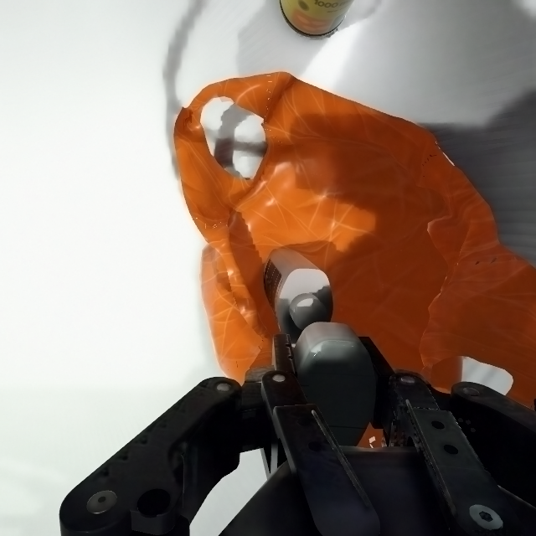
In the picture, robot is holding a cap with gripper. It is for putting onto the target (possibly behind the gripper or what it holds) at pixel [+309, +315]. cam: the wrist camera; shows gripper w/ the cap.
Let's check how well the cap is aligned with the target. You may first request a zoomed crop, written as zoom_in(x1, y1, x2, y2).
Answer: zoom_in(220, 280, 410, 470)
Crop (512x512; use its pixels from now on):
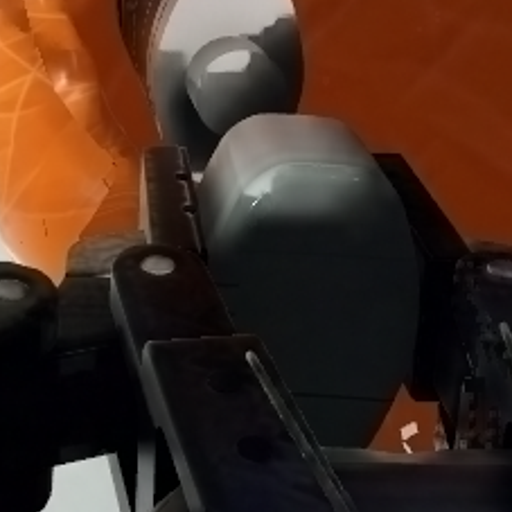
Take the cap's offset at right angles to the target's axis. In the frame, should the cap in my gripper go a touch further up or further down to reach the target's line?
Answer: up
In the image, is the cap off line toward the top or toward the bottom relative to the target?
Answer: Toward the bottom
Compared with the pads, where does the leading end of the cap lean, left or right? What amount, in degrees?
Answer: right, 0.2°
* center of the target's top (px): [241, 95]
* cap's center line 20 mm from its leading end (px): [307, 323]
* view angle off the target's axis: 20.9°
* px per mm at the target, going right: 5.1
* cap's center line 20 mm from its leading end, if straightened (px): [318, 319]
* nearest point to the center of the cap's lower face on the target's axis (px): [299, 175]
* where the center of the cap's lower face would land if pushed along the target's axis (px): [227, 157]
